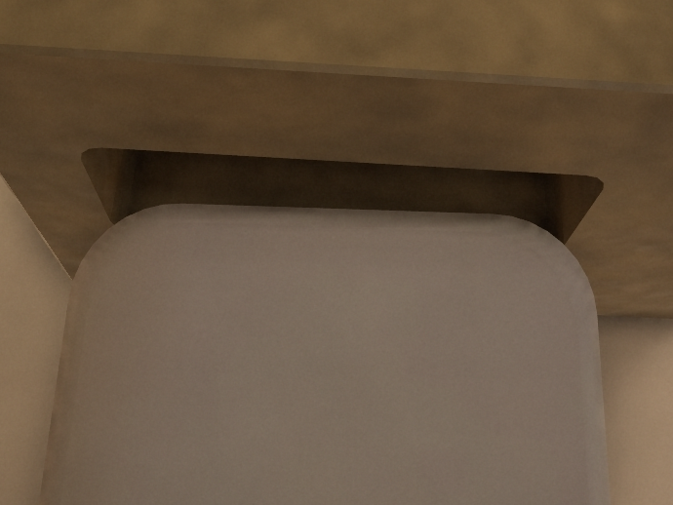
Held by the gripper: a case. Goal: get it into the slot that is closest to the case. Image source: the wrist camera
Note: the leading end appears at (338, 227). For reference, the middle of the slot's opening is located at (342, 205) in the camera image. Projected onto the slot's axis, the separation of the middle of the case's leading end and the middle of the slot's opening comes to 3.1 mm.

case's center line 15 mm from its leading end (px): (333, 356)
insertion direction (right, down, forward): [0.03, -0.88, 0.48]
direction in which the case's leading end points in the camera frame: [0.03, -0.93, 0.36]
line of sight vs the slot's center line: 65.0 degrees
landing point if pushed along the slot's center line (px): (339, 203)
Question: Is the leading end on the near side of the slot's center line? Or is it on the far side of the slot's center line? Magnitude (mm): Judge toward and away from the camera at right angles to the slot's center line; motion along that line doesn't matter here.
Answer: 0.6 mm to the near side
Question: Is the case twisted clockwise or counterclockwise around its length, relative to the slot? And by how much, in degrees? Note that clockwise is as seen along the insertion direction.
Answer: 1.4 degrees counterclockwise
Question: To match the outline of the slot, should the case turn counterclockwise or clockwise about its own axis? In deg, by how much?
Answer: 1.4 degrees clockwise
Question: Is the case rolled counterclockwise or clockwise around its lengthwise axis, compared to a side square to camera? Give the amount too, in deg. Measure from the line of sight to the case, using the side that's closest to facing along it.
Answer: 0.2 degrees counterclockwise
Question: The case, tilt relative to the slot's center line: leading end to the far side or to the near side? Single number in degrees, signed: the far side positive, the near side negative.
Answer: -7.6
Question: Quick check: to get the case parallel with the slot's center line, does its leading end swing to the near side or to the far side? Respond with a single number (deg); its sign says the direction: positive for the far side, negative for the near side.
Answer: 7.6
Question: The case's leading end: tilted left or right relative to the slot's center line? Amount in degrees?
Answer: 0.7 degrees left
